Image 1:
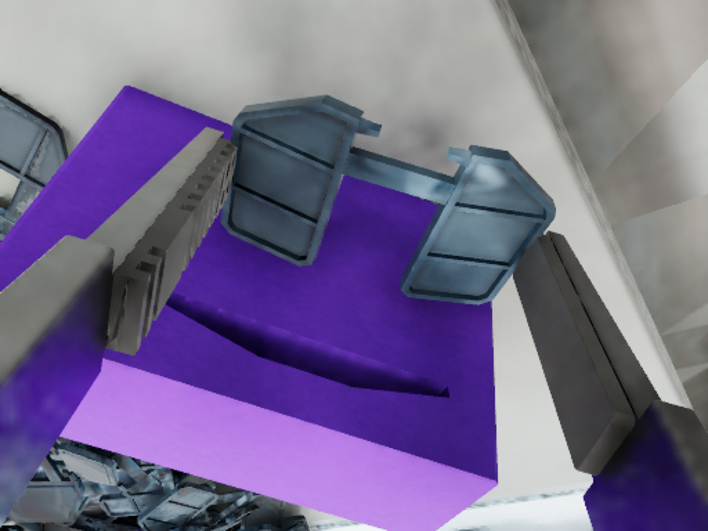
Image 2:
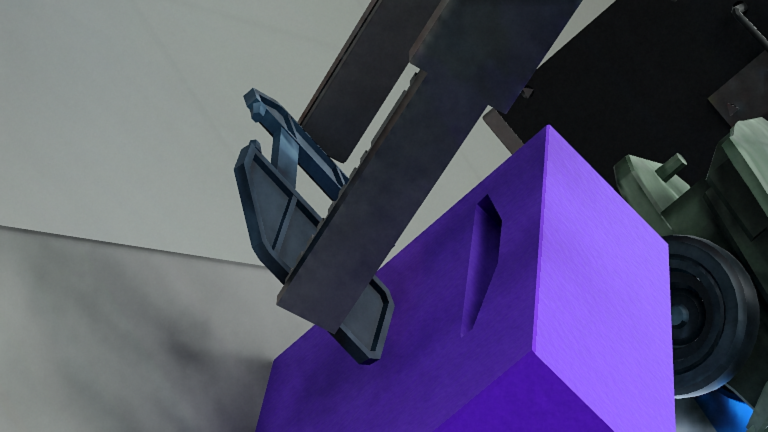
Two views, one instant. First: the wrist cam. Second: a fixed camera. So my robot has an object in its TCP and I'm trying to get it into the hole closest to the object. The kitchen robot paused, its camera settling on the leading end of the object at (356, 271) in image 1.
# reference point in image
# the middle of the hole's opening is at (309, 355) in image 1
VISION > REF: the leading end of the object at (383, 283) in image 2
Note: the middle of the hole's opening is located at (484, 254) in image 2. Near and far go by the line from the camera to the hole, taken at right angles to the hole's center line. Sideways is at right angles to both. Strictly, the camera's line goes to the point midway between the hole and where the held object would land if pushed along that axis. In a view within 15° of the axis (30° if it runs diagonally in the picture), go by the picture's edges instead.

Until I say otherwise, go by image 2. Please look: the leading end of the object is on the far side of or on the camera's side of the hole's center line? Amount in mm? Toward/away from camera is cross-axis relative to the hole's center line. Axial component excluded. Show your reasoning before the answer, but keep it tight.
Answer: Image 2: leading end at (383, 283), hole at (484, 254)
Image 1: leading end at (356, 271), hole at (309, 355)
Let g be the gap along the axis, d the offset away from image 2's camera, and s the offset downward in image 2
s ≈ 18.0 mm
In image 2 it looks 10.2 mm out along the axis: 0.96 g + 0.26 d = 10.2
In image 1 it looks -0.2 mm across the axis (right is positive): 0.84 d - 0.55 s = -0.2
Solving: g = 7.5 mm, d = 11.5 mm
So: Far side, 11.5 mm
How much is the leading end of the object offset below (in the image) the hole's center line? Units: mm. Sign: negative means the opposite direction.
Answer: 18.0
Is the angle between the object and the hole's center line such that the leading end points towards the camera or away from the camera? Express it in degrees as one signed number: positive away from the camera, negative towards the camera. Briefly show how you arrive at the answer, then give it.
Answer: If it were straight, the object would be seen about 76° from end-on
It's seen about 69° from end-on
Its rear end leans 76 - 69 = 7° towards the camera, so its leading end points away from the camera
So: 7
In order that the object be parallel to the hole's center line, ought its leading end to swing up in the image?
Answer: Yes
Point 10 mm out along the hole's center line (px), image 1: (324, 329)
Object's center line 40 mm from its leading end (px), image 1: (412, 139)
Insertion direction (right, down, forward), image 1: [-0.35, 0.63, 0.69]
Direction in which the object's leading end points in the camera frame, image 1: [-0.25, 0.60, 0.76]
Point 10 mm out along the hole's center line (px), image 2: (448, 219)
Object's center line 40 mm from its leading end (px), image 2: (252, 143)
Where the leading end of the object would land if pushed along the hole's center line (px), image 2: (409, 308)
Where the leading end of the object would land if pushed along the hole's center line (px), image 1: (345, 291)
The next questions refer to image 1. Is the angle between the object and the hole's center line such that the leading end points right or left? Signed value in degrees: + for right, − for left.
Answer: 4
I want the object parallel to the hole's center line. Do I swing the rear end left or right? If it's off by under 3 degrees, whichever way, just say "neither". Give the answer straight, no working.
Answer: Right
